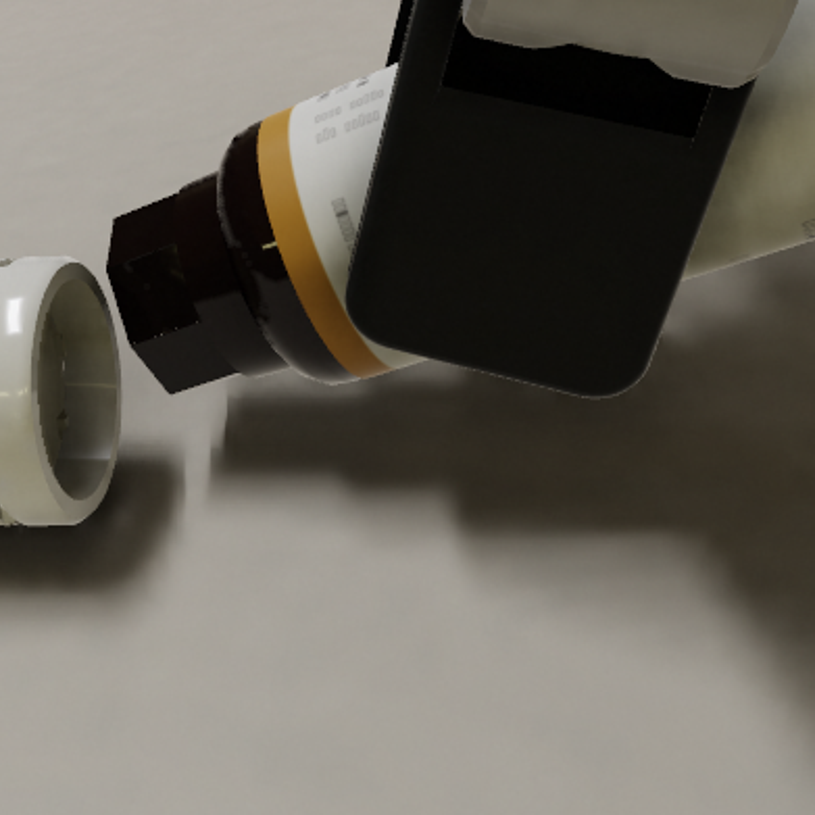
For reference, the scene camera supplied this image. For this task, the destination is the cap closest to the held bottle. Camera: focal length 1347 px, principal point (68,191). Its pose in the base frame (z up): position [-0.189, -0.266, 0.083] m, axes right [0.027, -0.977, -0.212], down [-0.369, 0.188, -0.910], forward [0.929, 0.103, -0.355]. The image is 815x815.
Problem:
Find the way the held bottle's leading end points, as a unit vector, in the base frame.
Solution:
[0.24, 0.93, -0.29]

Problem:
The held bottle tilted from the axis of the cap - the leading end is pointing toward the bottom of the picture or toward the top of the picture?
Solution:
down

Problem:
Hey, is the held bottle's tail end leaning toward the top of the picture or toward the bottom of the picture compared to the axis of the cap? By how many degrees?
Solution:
up, 15 degrees

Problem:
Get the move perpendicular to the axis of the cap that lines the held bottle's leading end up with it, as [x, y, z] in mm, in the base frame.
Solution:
[-12.6, 3.7, -0.8]

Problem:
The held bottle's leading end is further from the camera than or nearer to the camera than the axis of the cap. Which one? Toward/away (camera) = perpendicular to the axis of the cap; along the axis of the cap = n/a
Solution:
further

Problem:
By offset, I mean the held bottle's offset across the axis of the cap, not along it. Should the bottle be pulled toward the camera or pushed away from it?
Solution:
pulled

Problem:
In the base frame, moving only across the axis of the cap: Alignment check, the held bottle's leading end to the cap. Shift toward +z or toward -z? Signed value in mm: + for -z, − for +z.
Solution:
0.8

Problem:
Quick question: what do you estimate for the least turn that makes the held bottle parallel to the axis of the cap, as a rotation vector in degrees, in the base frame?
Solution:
[16, -5, -2]

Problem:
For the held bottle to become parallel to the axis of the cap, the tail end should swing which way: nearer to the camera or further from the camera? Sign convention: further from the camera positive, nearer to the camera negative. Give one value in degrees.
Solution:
7
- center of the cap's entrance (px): (79,388)
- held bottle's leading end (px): (156,304)
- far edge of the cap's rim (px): (116,384)
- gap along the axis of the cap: 3.6 mm
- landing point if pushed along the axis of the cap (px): (119,306)
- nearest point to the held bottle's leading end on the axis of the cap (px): (119,387)
